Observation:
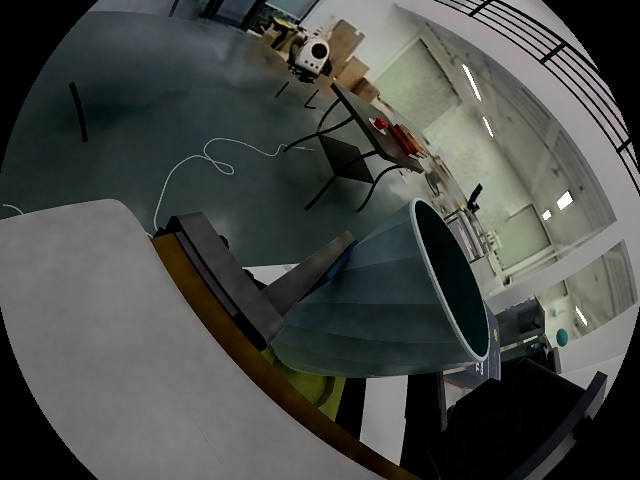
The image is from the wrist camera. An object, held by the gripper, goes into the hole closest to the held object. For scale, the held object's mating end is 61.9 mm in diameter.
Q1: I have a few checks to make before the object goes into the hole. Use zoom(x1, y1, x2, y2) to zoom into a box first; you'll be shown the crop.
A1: zoom(250, 170, 560, 480)
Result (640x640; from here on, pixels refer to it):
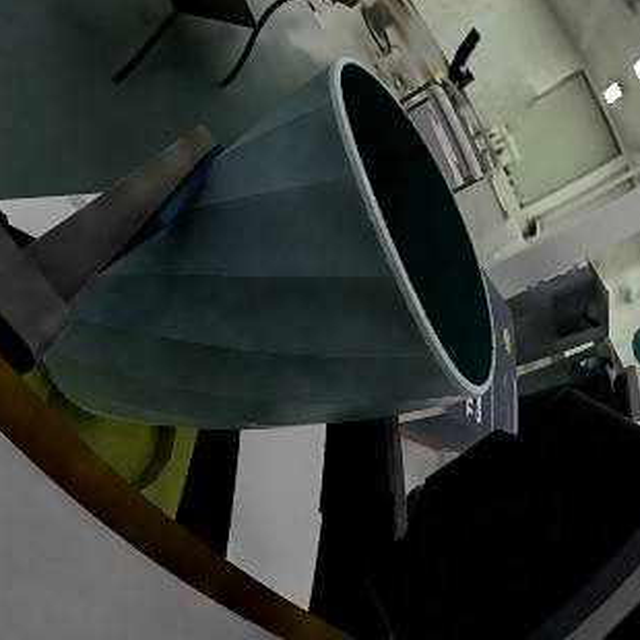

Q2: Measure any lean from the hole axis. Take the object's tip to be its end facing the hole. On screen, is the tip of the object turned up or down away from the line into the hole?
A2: down

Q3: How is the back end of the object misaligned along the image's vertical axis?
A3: Tilted up

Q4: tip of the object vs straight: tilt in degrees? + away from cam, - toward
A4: -4°

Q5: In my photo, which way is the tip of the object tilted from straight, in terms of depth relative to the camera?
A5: Toward the camera

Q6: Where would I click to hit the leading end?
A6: [108, 343]

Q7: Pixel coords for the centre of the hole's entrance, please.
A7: [114, 426]

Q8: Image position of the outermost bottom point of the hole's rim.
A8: [123, 499]

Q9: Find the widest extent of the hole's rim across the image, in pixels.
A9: 148

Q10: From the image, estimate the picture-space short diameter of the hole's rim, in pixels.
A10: 133

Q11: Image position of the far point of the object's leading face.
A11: [164, 341]

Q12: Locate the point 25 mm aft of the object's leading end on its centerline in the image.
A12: [149, 331]

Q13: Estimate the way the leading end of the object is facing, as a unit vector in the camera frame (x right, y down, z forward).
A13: [-0.63, 0.48, 0.61]

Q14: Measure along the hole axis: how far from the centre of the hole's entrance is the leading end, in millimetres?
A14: 13.9 mm

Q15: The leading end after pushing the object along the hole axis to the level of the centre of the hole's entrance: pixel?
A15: [90, 348]

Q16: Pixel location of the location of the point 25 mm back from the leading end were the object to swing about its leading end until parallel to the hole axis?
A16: [146, 334]

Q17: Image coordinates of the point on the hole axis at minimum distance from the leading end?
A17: [133, 427]
